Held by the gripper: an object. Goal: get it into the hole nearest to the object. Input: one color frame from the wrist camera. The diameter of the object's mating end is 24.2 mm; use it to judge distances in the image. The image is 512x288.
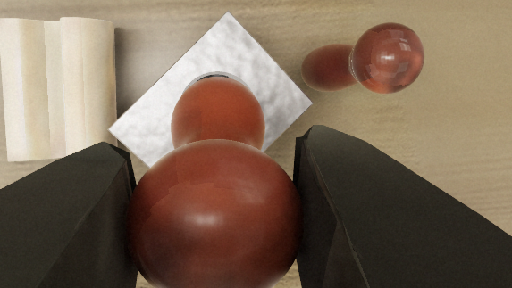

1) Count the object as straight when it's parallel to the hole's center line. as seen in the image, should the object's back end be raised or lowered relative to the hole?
it should be raised.
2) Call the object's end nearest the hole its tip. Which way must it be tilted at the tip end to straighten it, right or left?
left
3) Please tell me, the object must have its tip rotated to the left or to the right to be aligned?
To the left.
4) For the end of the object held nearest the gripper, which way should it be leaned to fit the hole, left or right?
right
